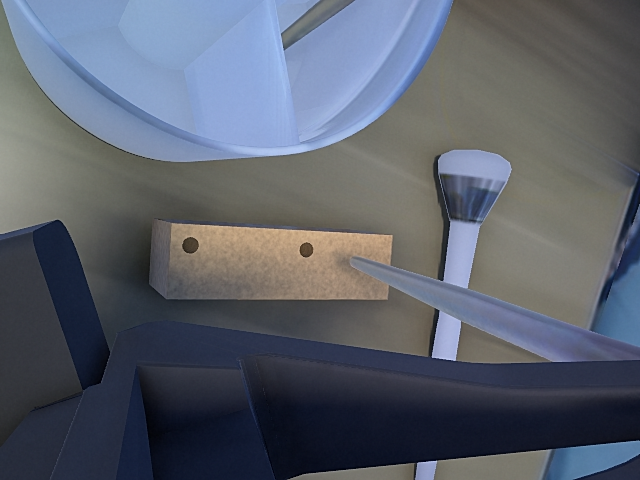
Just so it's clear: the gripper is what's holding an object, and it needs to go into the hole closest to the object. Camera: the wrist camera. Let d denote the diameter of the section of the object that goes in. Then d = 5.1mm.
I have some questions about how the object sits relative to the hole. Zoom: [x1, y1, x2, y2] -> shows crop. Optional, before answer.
[290, 190, 420, 320]
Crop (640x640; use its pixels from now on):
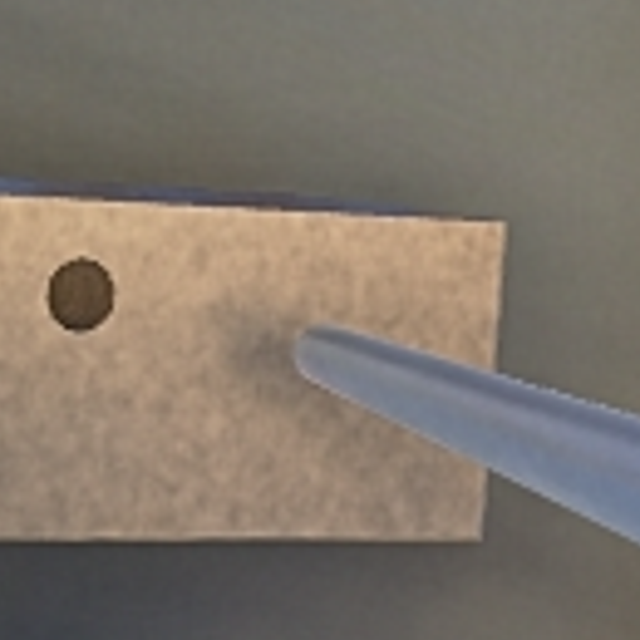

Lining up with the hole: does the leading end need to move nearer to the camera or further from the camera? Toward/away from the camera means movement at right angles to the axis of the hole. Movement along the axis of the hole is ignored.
nearer

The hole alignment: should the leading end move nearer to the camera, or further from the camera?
nearer

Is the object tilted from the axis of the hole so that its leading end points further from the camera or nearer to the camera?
further

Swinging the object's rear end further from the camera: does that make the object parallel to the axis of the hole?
yes

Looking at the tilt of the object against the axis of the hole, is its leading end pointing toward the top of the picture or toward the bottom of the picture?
up

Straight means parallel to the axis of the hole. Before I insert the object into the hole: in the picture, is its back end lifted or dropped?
Dropped

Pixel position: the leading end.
(313, 349)

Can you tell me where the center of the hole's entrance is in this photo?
(81, 295)

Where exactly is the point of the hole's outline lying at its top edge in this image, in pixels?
(89, 258)

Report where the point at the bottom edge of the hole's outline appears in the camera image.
(72, 332)

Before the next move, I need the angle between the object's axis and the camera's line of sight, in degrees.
22

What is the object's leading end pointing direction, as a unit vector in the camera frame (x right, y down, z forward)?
[-0.30, -0.11, 0.95]

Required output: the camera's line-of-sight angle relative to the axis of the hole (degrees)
24

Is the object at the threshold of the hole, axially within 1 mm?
no

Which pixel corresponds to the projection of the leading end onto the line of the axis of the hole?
(274, 338)

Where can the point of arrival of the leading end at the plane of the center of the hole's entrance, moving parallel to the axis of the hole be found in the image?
(115, 305)
